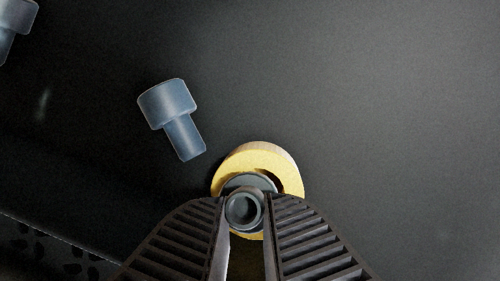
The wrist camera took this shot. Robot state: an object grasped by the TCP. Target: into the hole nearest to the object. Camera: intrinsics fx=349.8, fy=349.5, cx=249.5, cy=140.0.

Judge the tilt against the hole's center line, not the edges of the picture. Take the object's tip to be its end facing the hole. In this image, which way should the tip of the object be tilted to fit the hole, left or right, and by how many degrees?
Left, 3 degrees
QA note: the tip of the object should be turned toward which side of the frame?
Left
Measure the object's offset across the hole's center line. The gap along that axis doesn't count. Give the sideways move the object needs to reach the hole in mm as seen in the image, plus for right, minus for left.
+2 mm
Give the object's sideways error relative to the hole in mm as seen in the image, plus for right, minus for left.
-2 mm
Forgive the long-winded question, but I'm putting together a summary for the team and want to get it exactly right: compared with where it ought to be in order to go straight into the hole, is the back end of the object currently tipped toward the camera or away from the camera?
Toward
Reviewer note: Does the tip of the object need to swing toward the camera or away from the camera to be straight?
The tip needs to swing 11° toward the camera.
